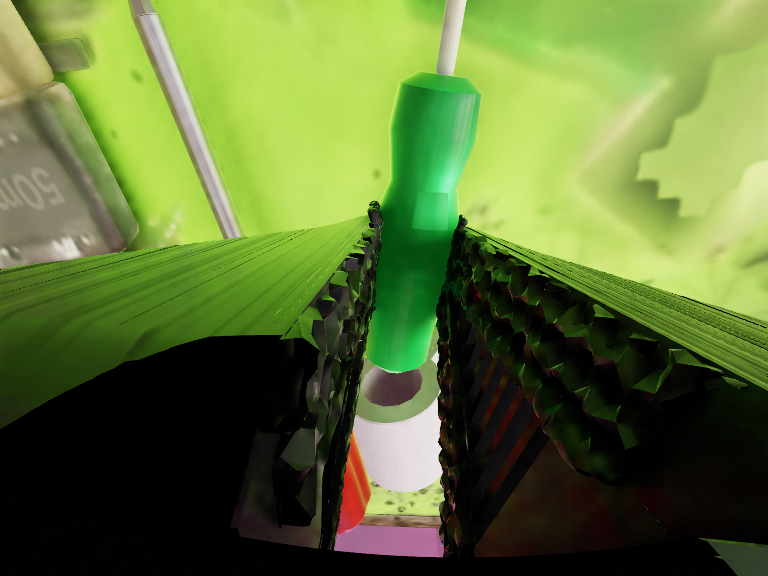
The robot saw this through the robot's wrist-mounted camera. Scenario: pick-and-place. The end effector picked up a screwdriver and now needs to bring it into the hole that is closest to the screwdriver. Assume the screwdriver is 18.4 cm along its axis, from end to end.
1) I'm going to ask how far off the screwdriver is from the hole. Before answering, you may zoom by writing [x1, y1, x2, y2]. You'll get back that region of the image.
[210, 120, 600, 510]
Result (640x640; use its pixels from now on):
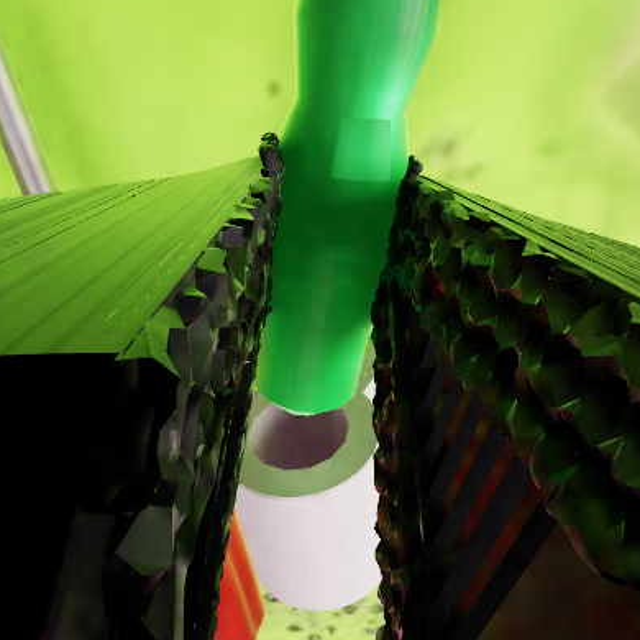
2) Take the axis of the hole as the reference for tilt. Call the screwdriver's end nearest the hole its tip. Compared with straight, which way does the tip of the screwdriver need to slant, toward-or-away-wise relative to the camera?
Toward the camera
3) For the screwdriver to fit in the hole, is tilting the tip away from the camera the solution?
No
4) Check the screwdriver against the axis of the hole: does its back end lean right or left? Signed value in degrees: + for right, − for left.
15
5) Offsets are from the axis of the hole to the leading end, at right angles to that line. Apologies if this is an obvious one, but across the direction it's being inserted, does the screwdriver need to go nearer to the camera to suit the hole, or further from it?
further
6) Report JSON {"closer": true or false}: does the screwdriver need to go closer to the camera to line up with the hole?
{"closer": false}
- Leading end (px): (300,392)
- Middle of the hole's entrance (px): (298,429)
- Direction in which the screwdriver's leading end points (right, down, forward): [-0.11, 0.83, 0.54]
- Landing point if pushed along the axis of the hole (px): (313,454)
